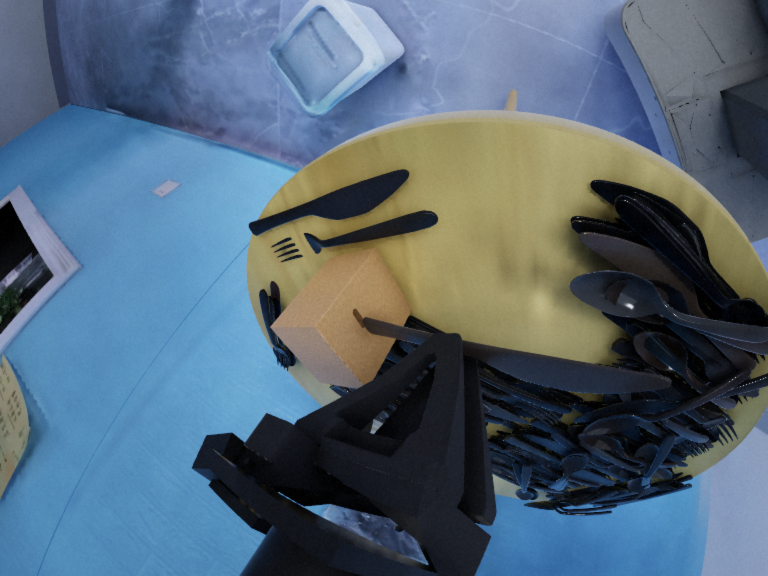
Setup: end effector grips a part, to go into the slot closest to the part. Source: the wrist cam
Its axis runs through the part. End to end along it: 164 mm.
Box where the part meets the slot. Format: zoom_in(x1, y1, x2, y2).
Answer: zoom_in(330, 260, 460, 390)
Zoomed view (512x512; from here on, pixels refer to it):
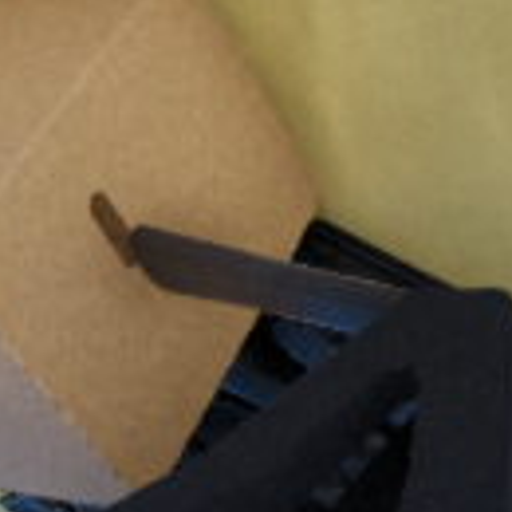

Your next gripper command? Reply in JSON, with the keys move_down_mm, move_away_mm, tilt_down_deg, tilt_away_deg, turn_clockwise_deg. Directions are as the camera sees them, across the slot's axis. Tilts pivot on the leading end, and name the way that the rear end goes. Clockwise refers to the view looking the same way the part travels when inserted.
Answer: {"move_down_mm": -4.3, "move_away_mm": -2.6, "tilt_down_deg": -9, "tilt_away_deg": 10, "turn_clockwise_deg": 0}

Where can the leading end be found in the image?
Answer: (146, 256)

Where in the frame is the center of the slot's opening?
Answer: (115, 230)

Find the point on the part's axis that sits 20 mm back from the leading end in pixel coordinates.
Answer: (230, 277)

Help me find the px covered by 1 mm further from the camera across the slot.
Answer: 4.4

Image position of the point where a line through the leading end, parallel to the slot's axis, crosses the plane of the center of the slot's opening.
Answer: (127, 256)
